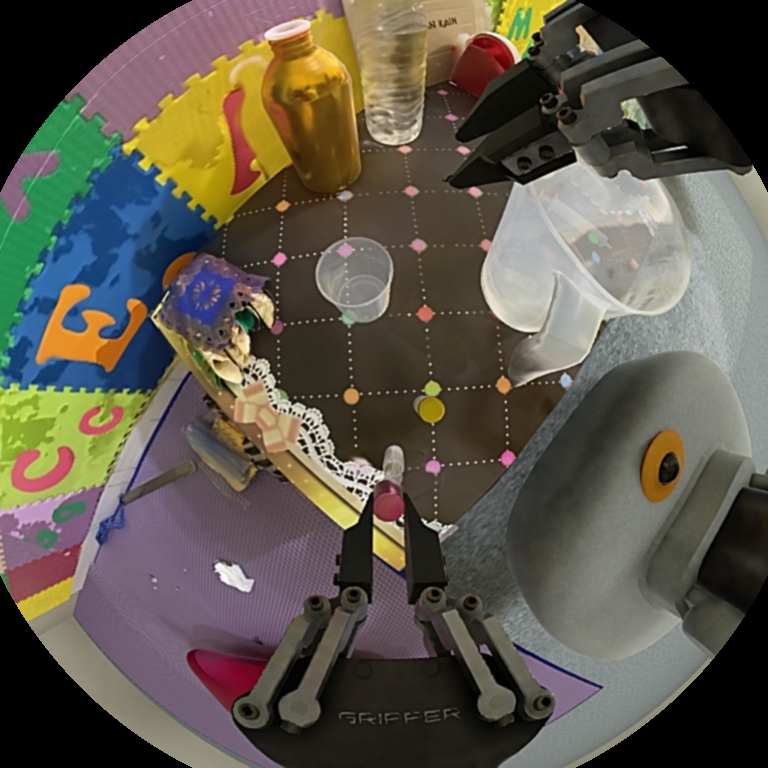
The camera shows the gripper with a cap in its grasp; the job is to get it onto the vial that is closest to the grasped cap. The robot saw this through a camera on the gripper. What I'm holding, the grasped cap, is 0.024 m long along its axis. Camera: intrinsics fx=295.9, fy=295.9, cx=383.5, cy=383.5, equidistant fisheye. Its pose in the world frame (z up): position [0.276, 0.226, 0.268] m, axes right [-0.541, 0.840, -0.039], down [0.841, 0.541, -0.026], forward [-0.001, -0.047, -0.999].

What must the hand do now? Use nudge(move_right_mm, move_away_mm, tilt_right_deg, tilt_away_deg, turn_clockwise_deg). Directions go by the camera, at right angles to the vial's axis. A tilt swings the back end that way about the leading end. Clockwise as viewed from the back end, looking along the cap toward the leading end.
nudge(3.3, -0.7, -4, 1, 0)

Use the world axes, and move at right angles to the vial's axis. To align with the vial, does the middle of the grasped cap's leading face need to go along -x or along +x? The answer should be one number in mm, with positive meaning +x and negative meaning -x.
-2

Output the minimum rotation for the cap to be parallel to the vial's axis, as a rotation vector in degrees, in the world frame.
[3, 3, 0]

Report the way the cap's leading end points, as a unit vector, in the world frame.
[0.05, -0.06, -1.00]

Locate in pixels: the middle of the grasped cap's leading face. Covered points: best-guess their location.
(386, 493)

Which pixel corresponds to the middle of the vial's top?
(393, 477)

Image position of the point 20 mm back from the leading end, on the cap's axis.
(388, 505)

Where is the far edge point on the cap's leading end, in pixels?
(386, 506)

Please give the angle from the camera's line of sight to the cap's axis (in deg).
19.4 degrees

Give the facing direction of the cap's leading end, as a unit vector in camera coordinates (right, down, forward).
[-0.03, 0.03, 1.00]

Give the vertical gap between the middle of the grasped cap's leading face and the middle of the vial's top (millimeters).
30 mm

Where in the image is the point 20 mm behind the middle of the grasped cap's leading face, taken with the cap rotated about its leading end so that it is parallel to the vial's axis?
(385, 505)

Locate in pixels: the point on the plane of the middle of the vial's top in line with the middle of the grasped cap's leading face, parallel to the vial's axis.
(388, 478)
